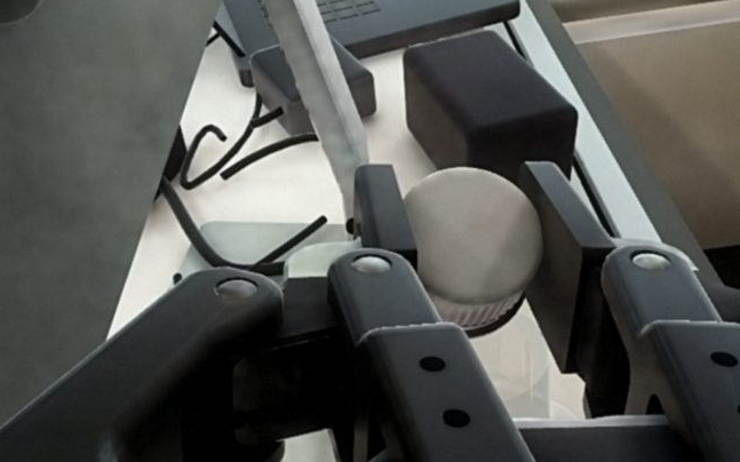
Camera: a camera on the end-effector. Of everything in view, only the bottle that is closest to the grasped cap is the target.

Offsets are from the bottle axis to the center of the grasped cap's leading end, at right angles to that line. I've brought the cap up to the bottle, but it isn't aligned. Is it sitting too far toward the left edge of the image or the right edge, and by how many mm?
The left edge, 3.2 mm

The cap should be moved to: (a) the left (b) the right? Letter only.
b

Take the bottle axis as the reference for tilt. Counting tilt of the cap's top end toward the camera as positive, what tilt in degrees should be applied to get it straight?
-29°

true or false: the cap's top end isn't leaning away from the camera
true

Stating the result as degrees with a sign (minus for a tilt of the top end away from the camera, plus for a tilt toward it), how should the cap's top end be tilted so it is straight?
-29°

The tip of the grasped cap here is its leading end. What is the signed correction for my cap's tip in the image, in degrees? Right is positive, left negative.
12°

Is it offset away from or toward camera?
Away
